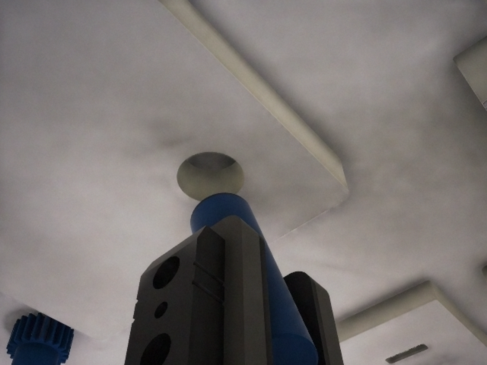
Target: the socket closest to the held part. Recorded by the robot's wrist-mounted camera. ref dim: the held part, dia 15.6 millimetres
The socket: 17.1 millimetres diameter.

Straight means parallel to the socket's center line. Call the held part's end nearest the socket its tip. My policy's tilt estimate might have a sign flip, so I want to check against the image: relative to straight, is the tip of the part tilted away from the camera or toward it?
The tip is tilted away from the camera.
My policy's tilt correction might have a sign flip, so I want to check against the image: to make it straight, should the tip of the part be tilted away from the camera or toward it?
The tip should be tilted toward the camera.
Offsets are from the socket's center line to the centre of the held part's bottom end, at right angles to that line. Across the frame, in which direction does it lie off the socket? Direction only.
right
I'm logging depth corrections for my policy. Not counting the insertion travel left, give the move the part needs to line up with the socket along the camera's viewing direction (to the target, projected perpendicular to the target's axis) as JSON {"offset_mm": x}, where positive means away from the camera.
{"offset_mm": -4}
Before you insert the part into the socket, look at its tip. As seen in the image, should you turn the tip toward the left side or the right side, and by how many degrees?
The right side, 11 degrees
